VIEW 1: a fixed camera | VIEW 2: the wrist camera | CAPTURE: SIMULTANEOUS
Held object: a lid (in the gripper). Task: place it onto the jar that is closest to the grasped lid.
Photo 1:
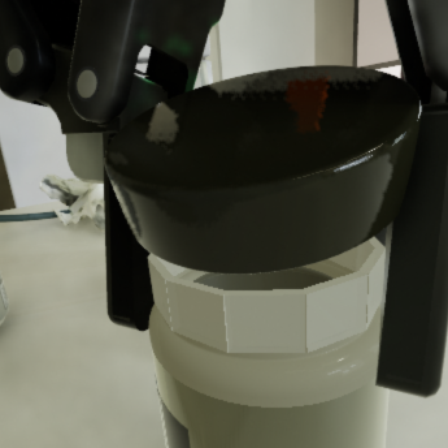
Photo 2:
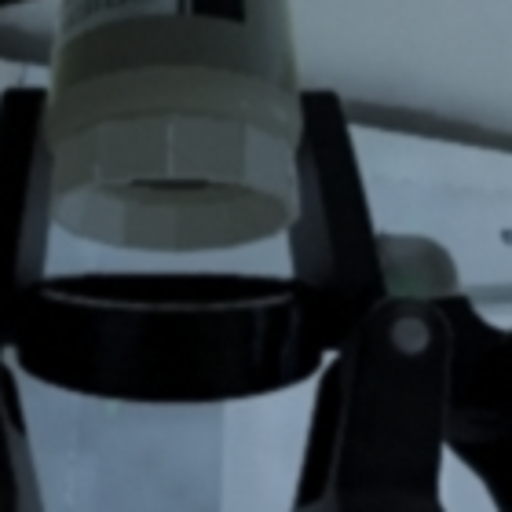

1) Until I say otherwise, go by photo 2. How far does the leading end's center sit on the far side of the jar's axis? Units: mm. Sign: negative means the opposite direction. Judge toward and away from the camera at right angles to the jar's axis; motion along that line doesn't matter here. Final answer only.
-1
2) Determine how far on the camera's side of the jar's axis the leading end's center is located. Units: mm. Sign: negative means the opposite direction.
1
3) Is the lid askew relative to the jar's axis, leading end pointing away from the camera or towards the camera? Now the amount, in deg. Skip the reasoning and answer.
19.2 degrees towards
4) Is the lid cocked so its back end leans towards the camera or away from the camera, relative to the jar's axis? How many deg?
19.2 degrees away
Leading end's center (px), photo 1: (256, 180)
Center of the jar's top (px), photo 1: (259, 242)
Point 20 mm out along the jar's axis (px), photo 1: (253, 123)
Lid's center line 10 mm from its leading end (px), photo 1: (247, 123)
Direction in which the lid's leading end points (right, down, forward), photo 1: [0.23, 0.80, 0.56]
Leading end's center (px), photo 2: (171, 286)
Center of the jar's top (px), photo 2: (173, 220)
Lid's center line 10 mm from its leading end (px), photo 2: (169, 351)
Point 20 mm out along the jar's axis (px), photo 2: (170, 348)
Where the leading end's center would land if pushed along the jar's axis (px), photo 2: (172, 219)
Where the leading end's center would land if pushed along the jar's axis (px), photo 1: (259, 240)
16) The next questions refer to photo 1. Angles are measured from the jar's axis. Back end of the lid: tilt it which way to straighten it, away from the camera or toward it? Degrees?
Away from the camera, 18.6°
